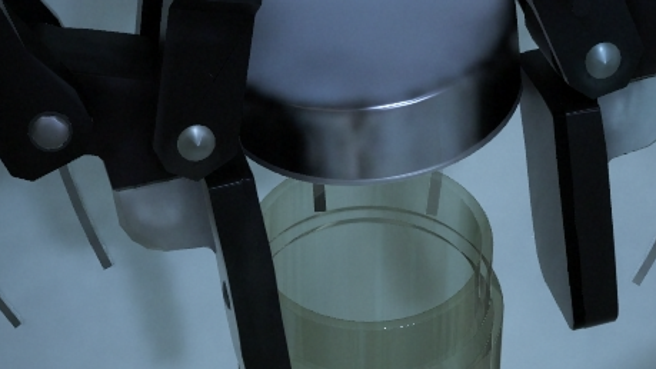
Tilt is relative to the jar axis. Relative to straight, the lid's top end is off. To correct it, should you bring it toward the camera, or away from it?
toward
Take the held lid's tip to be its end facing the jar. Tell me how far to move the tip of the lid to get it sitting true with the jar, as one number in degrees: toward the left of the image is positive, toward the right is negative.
6°
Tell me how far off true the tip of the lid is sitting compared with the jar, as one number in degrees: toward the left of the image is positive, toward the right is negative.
-6°
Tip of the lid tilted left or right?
Right
